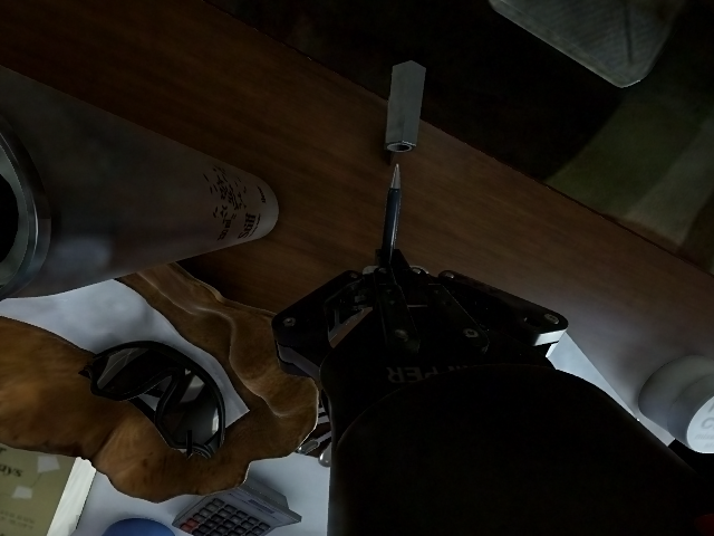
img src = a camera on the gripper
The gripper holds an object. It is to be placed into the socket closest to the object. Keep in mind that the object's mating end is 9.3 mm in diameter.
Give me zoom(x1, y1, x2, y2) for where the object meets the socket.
zoom(340, 110, 460, 230)
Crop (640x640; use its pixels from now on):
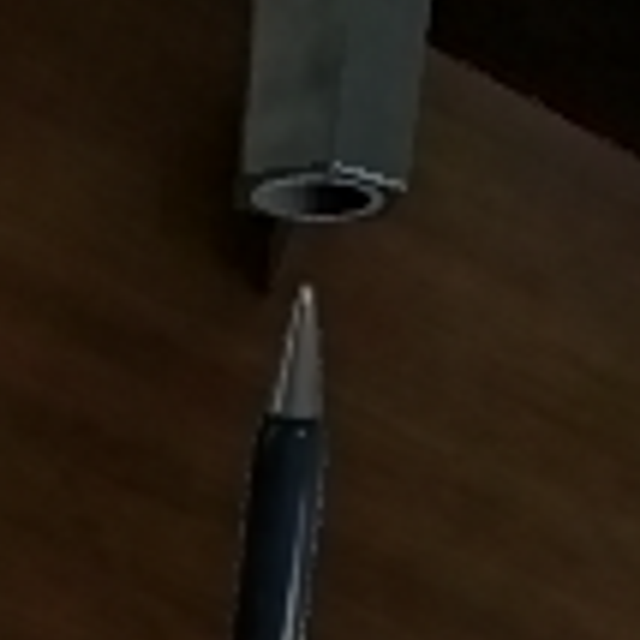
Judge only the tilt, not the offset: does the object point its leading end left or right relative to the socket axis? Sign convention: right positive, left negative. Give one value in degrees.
0.1
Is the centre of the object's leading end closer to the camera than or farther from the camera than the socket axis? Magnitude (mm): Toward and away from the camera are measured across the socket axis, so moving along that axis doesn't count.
Closer, 1.7 mm
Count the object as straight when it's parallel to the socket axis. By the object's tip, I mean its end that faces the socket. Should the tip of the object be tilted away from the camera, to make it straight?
Yes
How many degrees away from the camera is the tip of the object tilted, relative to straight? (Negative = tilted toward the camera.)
-14.5°
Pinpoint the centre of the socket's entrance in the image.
[316, 199]
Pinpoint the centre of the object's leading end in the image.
[307, 280]
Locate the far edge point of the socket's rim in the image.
[314, 216]
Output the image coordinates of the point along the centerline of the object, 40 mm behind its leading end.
[271, 605]
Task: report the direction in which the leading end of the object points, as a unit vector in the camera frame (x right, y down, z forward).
[0.03, -0.88, -0.48]
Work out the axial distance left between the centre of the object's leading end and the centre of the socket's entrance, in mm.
9.3 mm
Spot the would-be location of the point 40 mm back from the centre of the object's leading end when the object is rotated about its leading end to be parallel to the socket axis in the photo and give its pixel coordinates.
[270, 617]
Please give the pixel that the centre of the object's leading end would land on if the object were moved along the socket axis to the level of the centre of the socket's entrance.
[317, 194]
